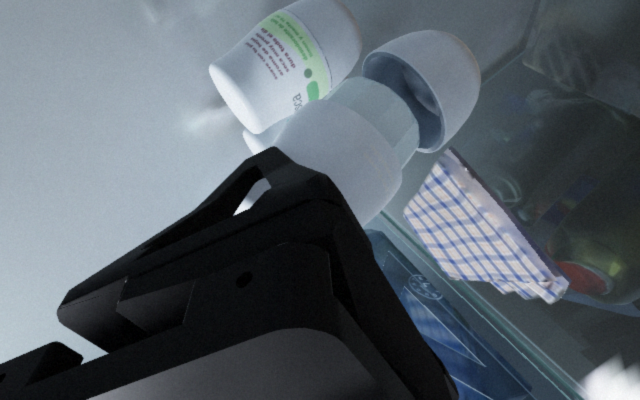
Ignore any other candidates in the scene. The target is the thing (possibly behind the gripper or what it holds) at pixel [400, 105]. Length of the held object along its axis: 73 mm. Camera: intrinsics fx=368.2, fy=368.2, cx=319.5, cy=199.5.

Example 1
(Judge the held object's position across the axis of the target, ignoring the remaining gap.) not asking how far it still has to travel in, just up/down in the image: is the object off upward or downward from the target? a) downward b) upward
b
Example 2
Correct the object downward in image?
Yes
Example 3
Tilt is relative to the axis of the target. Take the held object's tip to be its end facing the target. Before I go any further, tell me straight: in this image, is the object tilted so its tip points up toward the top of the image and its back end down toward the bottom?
Yes
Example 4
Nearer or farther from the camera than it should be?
farther
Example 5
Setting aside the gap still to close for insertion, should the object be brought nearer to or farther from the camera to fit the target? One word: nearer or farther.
nearer
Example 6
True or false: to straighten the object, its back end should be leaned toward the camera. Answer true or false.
false
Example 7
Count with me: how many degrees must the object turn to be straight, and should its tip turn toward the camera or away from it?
10.3 degrees, toward the camera.
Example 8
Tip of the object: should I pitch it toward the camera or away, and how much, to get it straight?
Toward, 10.3°
